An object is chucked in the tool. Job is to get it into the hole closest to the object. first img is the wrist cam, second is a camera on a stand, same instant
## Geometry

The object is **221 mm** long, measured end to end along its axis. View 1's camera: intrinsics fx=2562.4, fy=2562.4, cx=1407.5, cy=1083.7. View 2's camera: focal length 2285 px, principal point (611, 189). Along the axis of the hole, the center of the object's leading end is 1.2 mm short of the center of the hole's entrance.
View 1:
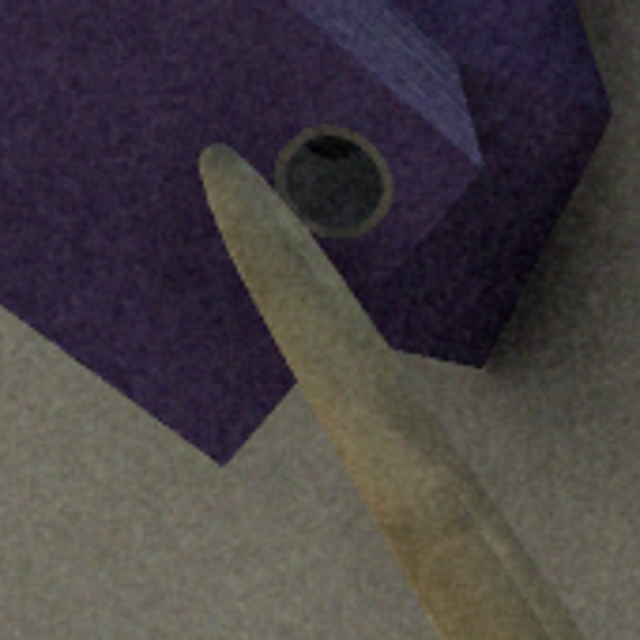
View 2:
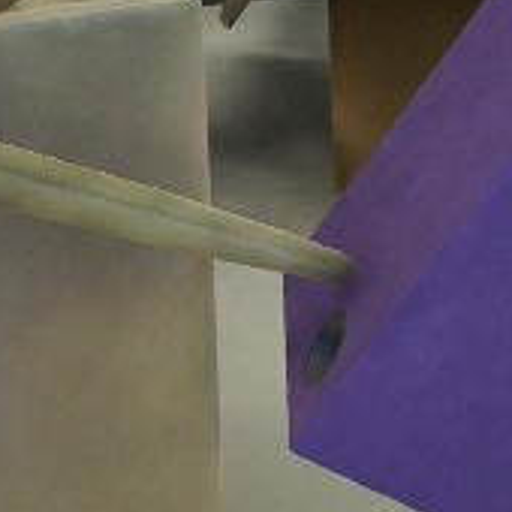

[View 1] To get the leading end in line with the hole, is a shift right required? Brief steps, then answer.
Leading end at (218, 161), hole at (334, 182)
Gap along the axis ≈ 1.2 mm
Pushed straight in, it lands at (219, 157)
Its miss has a component of 108.0 px left
Scale that way ≈ 18.06 px/mm
Offset = 108.0 / 18.06 = 6.0 mm
=> yes
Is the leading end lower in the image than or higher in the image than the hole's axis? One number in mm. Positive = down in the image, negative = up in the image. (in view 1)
-1.9
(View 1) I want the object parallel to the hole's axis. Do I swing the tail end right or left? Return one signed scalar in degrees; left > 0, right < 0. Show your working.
Leading end at (218, 161)
50 mm back along its center line: (415, 482)
If it were straight, that would be at (186, 402)
The difference has a component of 204.4 px right
At about 24.37 px/mm, that's 204.4 / 24.37 = 8.4 mm
Its tail end leans asin(8.4 / 50) = 10° that way, so its leading end points left
=> +10
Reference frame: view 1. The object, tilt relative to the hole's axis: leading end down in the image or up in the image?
up
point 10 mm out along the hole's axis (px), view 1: (335, 220)
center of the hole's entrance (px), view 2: (325, 349)
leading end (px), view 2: (348, 270)
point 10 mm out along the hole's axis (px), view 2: (213, 294)
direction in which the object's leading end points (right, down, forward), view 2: [0.88, 0.27, 0.38]
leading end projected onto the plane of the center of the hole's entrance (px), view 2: (360, 276)
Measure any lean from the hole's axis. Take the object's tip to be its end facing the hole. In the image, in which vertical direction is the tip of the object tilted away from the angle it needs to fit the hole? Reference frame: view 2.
Up
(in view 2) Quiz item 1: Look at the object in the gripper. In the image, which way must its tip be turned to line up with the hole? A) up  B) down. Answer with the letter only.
B
